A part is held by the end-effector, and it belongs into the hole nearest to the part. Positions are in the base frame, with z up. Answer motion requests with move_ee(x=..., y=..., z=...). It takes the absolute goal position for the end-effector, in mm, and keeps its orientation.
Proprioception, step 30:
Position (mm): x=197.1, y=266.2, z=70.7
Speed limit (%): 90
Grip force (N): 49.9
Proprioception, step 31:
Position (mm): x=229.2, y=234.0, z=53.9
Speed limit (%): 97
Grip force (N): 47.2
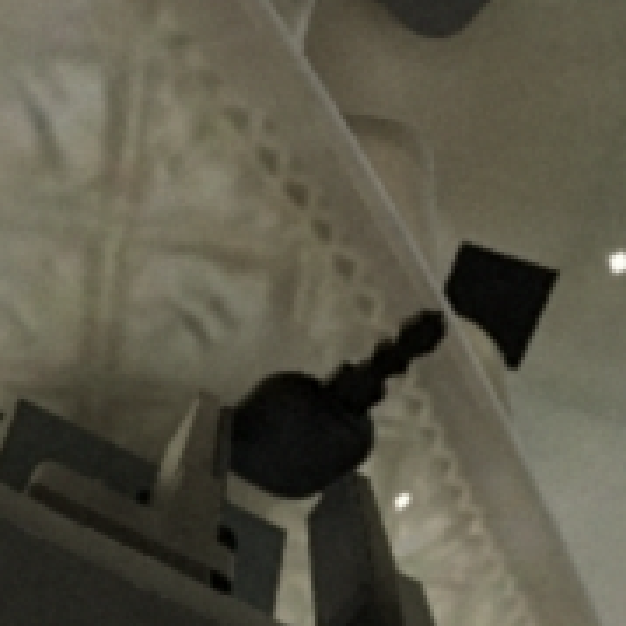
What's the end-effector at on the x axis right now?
229.2
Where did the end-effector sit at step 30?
x=197.1, y=266.2, z=70.7
